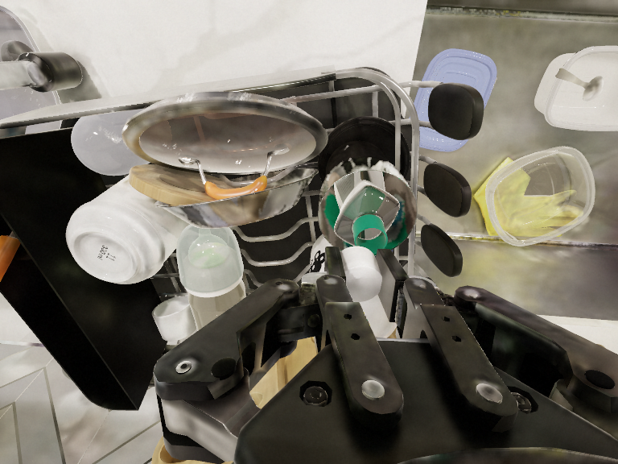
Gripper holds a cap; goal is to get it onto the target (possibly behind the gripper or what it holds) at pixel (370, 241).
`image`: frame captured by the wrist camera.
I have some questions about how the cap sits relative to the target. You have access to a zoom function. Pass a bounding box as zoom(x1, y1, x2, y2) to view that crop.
zoom(300, 190, 430, 320)
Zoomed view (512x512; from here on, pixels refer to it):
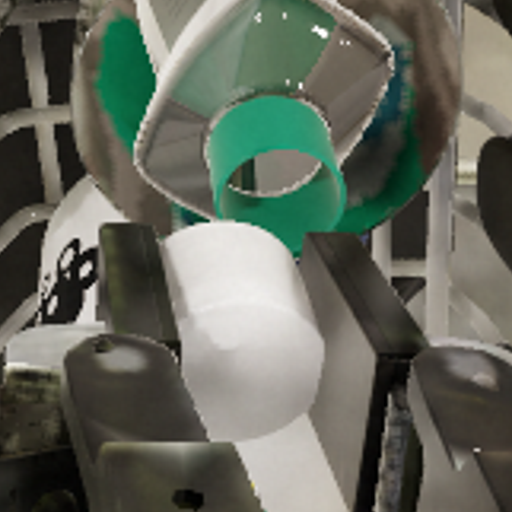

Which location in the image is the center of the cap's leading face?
(215, 292)

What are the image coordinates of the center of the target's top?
(279, 201)

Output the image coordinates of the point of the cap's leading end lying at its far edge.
(227, 357)

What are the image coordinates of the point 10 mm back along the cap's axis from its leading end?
(226, 336)

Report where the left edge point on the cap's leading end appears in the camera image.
(132, 308)

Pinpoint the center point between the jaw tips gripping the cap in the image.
(217, 304)

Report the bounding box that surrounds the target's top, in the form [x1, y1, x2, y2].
[214, 144, 345, 254]

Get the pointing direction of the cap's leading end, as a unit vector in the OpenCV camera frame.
[-0.02, -0.49, 0.87]

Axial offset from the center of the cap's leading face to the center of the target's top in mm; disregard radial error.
24.5 mm

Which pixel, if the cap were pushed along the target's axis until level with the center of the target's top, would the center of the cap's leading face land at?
(205, 197)

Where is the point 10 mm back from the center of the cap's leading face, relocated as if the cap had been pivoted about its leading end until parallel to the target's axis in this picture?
(220, 338)

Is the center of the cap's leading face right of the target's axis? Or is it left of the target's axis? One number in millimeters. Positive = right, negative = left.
-11.2

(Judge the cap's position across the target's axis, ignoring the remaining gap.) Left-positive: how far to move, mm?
-11.2 mm

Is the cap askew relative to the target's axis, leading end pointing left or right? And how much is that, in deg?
4.7° left

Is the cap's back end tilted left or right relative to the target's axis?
right

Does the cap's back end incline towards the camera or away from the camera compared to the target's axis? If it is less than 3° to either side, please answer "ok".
ok

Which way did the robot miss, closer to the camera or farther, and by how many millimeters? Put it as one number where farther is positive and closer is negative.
-2.8 mm

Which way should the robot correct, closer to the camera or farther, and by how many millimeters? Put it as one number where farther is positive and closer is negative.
+2.8 mm
